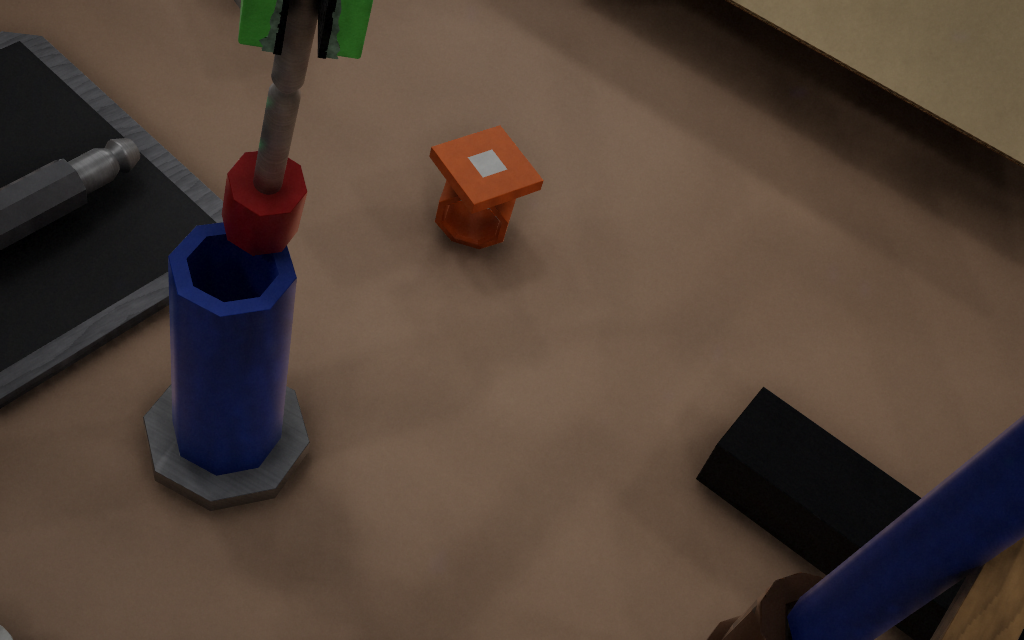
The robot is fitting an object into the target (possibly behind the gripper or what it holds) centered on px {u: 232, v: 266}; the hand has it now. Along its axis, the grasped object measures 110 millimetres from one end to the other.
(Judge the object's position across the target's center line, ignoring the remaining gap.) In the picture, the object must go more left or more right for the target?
More left
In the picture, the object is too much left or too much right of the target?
Too much right
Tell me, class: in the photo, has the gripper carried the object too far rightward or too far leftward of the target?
It has carried it too far rightward.
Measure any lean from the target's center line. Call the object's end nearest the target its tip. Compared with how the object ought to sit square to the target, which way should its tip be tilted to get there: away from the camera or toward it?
Toward it
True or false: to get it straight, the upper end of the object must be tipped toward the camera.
False
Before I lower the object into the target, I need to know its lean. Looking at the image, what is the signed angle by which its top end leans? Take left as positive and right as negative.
-3.4°
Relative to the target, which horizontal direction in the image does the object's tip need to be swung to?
Right
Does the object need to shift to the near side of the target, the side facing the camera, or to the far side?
near
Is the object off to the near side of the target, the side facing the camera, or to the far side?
far
